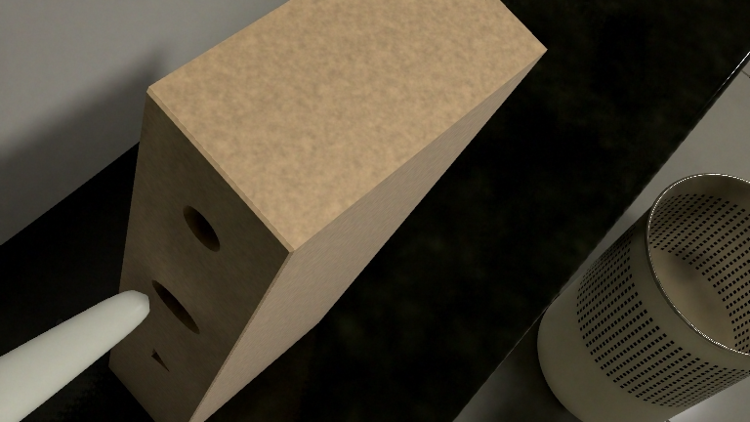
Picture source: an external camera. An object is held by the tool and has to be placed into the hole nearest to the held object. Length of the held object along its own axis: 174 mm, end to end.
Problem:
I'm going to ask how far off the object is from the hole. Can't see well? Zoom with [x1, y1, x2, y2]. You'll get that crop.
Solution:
[0, 172, 250, 422]
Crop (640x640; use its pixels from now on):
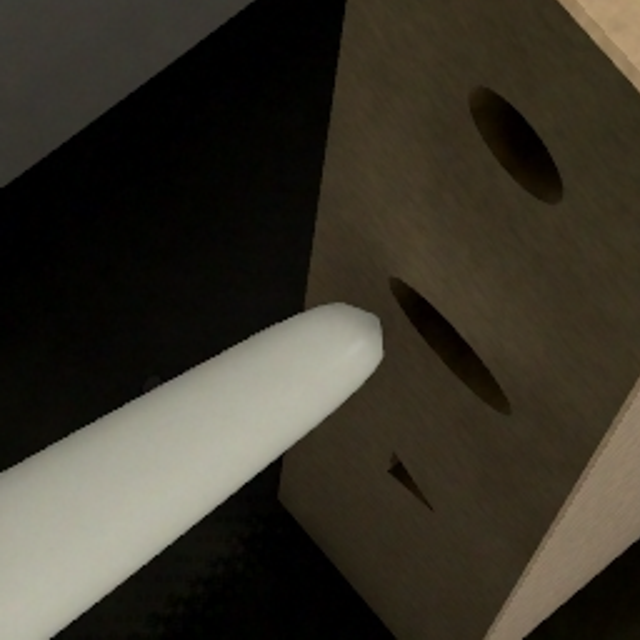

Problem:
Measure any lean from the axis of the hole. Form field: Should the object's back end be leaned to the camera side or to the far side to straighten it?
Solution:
The back end should be leaned 10.8° to the far side.

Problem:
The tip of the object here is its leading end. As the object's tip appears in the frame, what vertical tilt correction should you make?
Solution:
Tip tilted up

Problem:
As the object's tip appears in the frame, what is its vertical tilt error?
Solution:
Tip tilted down

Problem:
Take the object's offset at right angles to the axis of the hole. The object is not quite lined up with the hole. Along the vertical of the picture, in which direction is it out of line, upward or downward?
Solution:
Upward

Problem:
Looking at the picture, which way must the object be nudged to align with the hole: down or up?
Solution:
Down

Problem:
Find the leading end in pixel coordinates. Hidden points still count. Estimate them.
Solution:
[375, 320]

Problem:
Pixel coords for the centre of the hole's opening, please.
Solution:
[449, 346]

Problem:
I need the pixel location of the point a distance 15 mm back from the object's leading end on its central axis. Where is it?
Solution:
[210, 430]

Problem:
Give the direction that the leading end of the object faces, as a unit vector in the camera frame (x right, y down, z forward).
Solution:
[0.62, -0.46, 0.63]

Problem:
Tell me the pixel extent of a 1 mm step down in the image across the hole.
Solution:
13.3

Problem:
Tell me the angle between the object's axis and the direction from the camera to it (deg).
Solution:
65.4

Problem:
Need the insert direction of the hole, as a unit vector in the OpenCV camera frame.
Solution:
[0.68, -0.56, 0.47]

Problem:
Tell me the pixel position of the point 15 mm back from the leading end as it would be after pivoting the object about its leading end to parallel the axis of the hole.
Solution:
[208, 445]

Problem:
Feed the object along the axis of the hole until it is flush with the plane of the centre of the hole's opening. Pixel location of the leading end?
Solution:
[405, 297]
